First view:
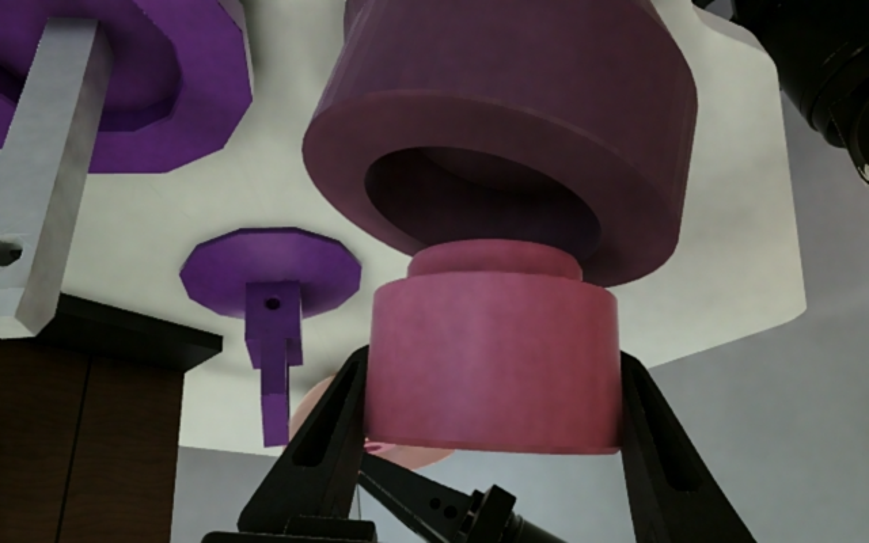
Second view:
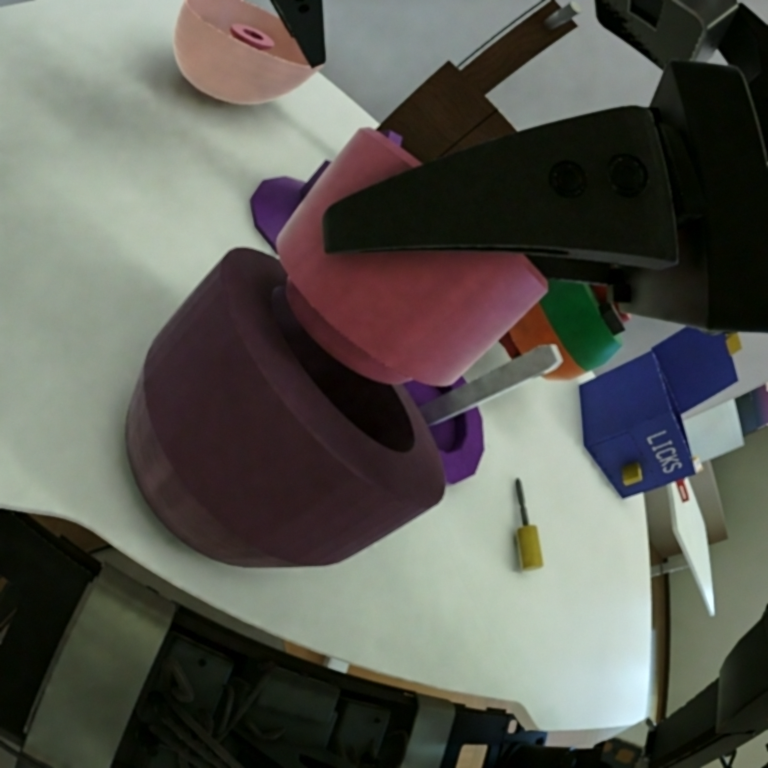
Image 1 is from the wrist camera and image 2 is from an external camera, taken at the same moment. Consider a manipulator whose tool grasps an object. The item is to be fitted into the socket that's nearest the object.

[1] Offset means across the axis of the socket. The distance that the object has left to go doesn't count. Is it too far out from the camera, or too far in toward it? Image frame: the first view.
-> Too far out from the camera, 7.3 mm.
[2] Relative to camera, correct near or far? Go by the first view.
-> Near
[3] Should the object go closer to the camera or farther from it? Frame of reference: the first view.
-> Closer
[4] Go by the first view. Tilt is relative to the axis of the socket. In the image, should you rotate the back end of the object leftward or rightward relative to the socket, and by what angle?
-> Leftward, 13.5°
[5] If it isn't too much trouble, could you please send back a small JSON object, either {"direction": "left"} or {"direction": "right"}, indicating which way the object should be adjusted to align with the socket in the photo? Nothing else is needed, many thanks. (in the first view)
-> {"direction": "left"}
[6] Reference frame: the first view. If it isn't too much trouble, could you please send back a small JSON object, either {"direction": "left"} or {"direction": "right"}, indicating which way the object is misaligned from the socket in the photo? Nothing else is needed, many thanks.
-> {"direction": "right"}
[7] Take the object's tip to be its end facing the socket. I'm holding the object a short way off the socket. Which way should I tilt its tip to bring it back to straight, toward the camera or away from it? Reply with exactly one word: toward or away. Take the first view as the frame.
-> away
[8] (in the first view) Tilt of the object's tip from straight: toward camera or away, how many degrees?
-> Toward, 4.0°
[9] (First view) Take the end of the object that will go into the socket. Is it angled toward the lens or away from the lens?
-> Toward the lens
